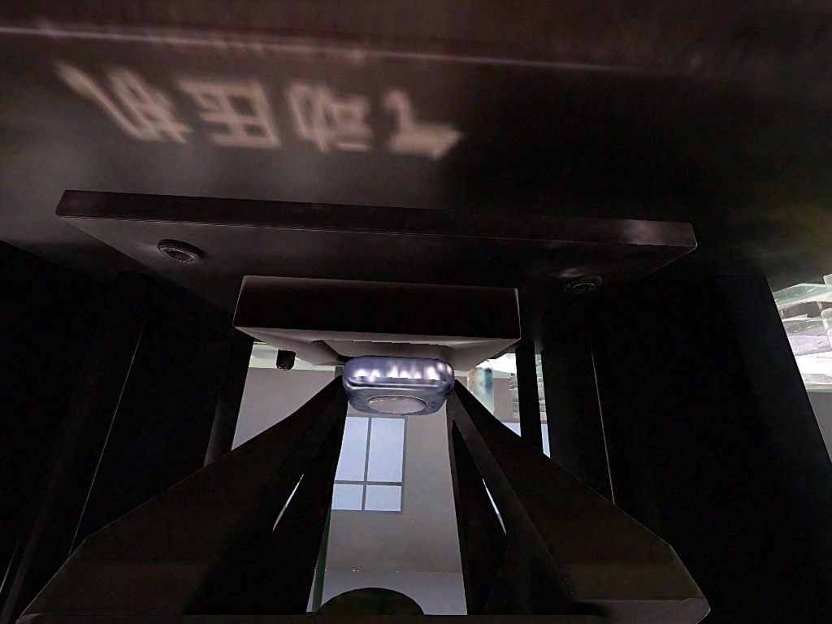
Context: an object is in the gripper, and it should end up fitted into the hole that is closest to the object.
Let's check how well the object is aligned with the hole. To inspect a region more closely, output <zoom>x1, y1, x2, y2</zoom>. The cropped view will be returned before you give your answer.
<zoom>230, 240, 520, 530</zoom>
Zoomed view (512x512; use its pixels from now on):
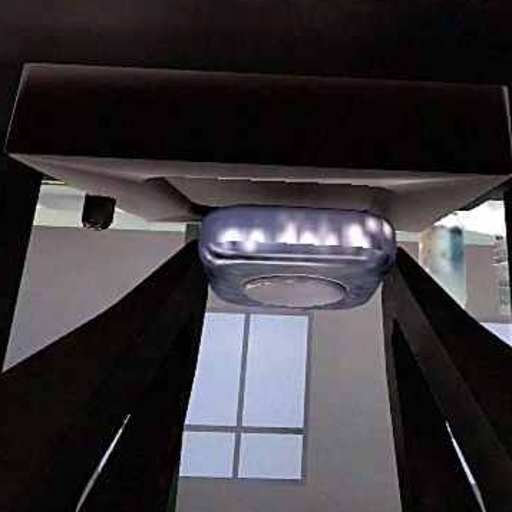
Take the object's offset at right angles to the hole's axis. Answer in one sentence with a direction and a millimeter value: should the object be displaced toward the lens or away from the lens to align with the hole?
It should be displaced 2.9 mm toward the lens.
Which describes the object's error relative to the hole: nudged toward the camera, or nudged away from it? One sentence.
It's nudged away from the camera.
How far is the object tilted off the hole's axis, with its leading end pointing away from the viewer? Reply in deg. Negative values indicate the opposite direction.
14
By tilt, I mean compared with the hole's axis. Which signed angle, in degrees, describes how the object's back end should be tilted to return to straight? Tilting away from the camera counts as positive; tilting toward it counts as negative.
+14°
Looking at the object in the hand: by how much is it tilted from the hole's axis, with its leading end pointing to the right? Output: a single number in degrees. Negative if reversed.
0
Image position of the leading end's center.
(296, 243)
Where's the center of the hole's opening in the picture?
(275, 205)
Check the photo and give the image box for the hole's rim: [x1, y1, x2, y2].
[129, 174, 402, 225]
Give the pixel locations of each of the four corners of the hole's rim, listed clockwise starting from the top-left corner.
(129, 174), (402, 186), (370, 225), (191, 218)
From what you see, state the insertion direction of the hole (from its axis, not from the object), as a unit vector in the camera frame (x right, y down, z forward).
[0.04, -0.95, 0.31]
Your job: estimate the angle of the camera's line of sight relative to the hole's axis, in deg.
81
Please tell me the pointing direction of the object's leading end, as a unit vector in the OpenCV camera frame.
[0.02, -0.85, 0.52]
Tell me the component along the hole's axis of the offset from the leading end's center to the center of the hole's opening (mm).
7.6
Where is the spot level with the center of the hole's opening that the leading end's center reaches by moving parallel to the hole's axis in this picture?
(298, 208)
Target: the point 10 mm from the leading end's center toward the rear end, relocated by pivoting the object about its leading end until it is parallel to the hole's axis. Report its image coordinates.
(294, 289)
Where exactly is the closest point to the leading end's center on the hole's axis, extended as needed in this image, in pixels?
(273, 240)
